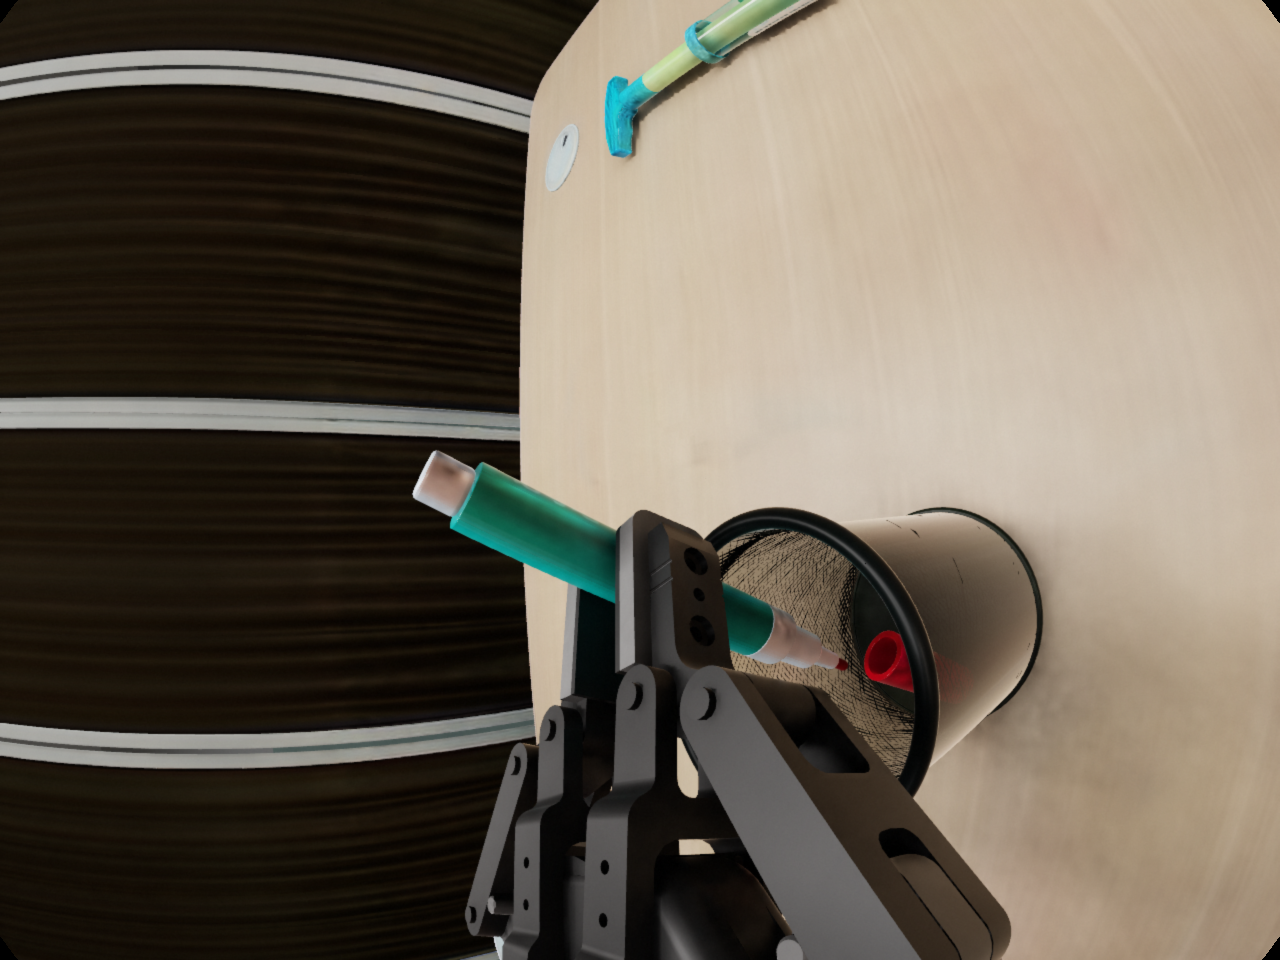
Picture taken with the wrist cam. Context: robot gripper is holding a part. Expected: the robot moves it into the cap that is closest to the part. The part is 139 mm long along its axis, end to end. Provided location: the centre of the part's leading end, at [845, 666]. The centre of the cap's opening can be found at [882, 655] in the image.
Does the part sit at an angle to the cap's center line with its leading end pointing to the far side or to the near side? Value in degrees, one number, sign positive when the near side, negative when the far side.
-11.1
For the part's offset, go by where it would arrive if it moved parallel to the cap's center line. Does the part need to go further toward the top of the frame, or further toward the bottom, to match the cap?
Further toward the top
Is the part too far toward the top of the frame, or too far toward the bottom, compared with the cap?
Too far toward the bottom
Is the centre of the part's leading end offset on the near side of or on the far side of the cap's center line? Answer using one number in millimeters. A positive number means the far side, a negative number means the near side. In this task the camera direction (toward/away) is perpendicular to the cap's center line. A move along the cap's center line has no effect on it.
9.8
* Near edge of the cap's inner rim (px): [894, 659]
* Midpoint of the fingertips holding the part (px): [636, 574]
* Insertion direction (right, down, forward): [0.88, 0.43, 0.20]
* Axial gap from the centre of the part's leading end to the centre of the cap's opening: 4.4 mm
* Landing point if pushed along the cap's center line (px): [855, 669]
